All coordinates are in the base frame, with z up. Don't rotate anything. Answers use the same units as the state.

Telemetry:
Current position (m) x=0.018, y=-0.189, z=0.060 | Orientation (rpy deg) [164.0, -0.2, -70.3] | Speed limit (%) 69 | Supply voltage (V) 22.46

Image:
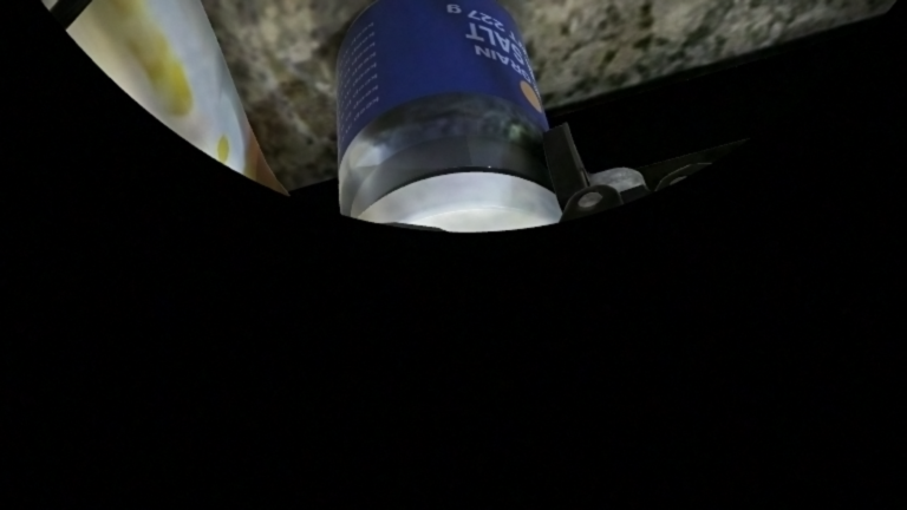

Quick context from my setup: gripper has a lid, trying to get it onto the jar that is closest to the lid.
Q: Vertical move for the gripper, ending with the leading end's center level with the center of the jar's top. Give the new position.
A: x=0.018, y=-0.189, z=0.054

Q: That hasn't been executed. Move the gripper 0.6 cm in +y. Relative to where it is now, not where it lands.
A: x=0.000, y=0.006, z=0.000
